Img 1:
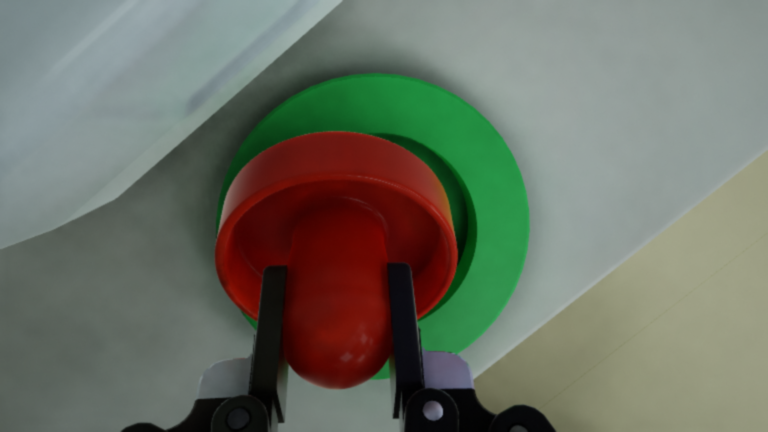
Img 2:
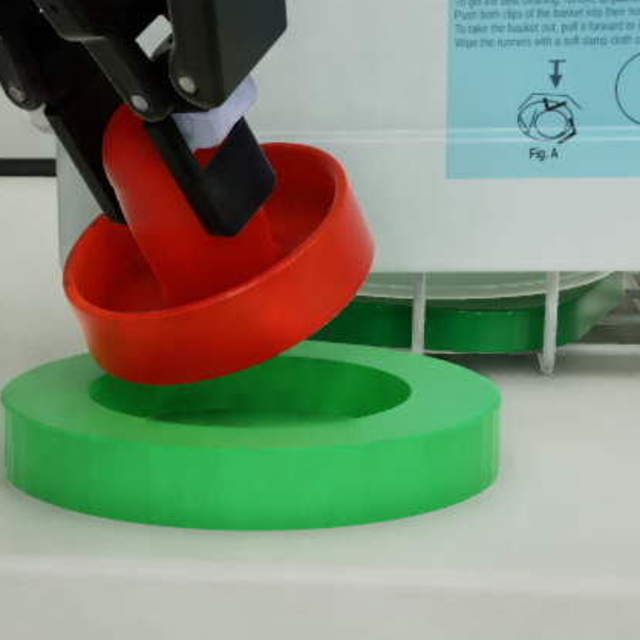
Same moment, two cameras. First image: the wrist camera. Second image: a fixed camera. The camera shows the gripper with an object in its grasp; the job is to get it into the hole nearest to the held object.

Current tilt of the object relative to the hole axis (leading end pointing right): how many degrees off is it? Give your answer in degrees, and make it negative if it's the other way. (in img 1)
1

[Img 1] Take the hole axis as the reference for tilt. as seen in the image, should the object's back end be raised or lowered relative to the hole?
it should be raised.

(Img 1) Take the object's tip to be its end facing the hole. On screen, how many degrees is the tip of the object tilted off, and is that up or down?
29°, up

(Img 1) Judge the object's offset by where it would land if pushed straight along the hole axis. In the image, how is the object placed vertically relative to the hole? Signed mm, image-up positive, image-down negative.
+9 mm

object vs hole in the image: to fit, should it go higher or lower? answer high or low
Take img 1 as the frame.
low
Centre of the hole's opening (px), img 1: (377, 236)
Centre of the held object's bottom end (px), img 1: (338, 226)
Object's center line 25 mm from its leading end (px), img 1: (338, 281)
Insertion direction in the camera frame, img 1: [-0.09, -0.20, 0.98]
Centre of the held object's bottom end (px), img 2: (230, 294)
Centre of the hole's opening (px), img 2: (248, 388)
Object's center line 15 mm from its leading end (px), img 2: (209, 245)
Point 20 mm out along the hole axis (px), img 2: (248, 306)
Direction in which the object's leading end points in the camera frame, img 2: [0.38, 0.78, 0.49]
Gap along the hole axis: 0.020 m
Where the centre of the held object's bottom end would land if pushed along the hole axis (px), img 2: (230, 373)
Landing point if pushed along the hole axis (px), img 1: (338, 214)

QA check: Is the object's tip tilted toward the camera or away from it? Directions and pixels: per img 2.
The tip is tilted 21° away from the camera.

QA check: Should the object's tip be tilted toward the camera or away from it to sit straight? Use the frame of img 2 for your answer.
The tip should be tilted 21° toward the camera.
